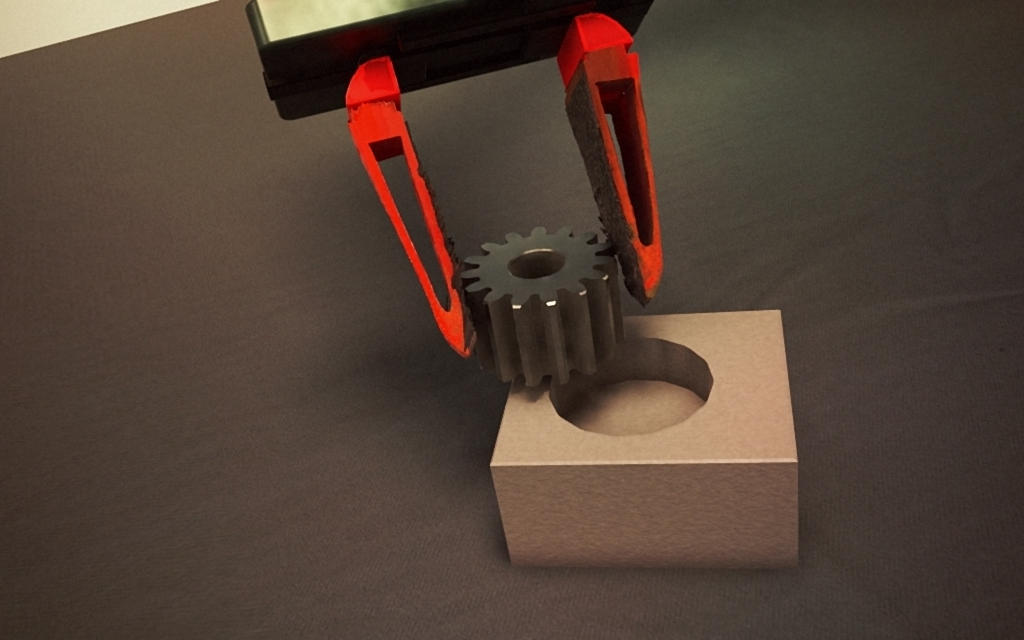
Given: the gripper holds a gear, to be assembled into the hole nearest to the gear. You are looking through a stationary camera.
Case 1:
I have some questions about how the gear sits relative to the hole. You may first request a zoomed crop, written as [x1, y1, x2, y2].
[280, 140, 750, 610]
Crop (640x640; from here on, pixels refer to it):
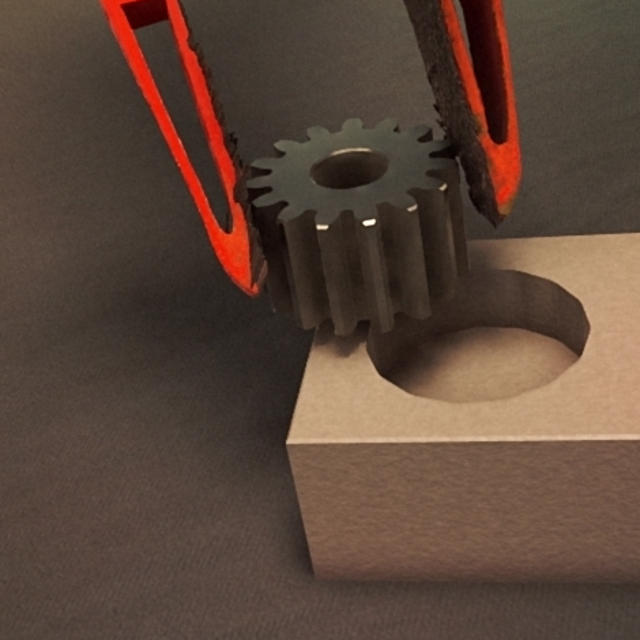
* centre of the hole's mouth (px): (476, 331)
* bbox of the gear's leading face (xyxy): [265, 219, 469, 336]
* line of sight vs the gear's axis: 56°
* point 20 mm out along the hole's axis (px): (466, 247)
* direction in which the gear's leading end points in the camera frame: [0.15, 0.83, 0.53]
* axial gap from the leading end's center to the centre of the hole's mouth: 6.3 mm
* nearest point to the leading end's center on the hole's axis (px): (473, 305)
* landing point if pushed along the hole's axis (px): (370, 299)
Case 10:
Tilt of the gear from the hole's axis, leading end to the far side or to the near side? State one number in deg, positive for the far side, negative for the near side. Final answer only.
0
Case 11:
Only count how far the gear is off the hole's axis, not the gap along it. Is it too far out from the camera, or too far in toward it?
Too far out from the camera, 16.0 mm.
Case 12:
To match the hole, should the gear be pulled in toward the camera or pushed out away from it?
Pulled in
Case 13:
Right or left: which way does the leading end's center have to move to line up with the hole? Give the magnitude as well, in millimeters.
20.4 mm right
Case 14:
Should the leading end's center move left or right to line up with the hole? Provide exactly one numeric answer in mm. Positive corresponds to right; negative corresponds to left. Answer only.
20.4
